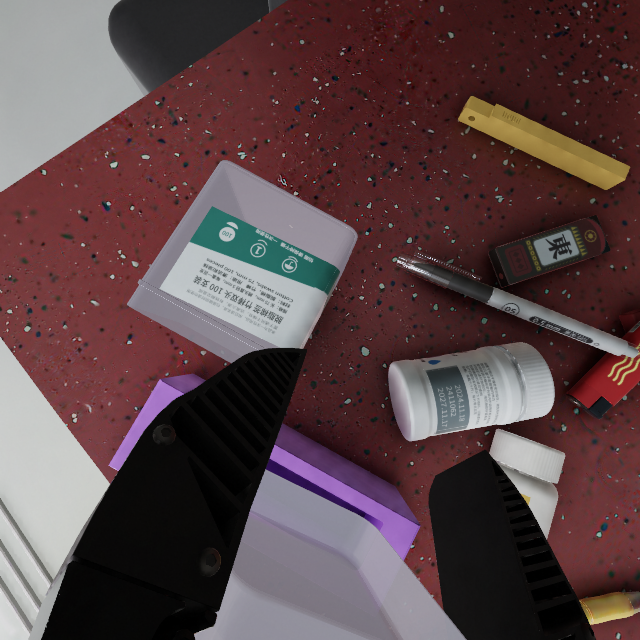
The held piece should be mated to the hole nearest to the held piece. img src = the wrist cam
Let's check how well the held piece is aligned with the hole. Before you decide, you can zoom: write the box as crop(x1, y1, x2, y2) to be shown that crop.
crop(80, 320, 400, 640)
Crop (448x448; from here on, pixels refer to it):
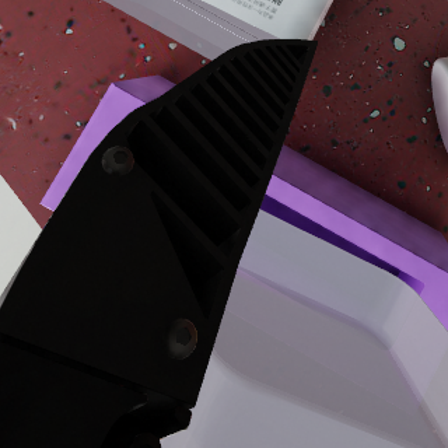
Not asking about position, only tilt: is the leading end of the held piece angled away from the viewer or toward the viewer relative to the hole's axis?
Toward
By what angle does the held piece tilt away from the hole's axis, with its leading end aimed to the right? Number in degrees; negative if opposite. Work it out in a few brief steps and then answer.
Leading end at (292, 261)
50 mm back along its center line: (345, 393)
If it were straight, that would be at (277, 380)
The difference has a component of 69.8 px to the right
At about 5.62 px/mm, that's 69.8 / 5.62 = 12.4 mm
Its back end leans asin(12.4 / 50) = 14° that way, so its leading end points to the left
Answer: -14
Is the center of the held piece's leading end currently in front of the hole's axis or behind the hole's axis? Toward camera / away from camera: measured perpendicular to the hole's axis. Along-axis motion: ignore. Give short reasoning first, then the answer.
Leading end at (292, 261), hole at (299, 257)
Gap along the axis ≈ 17.4 mm
Pushed straight in, it lands at (295, 238)
Its miss has a component of 19.2 px toward the viewer
Scale that way ≈ 3.39 px/mm
Offset = 19.2 / 3.39 = 5.7 mm
Answer: In front
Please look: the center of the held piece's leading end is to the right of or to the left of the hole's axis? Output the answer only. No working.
Left
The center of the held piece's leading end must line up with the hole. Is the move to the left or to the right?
Right
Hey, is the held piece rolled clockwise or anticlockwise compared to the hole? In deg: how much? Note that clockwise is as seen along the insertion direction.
Clockwise, 1°
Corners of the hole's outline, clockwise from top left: (211, 163), (425, 284), (389, 354), (173, 231)
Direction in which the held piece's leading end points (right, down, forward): [-0.27, 0.02, 0.96]
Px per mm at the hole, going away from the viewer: 3.4
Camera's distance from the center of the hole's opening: 17.5 cm
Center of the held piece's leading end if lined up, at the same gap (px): (296, 283)
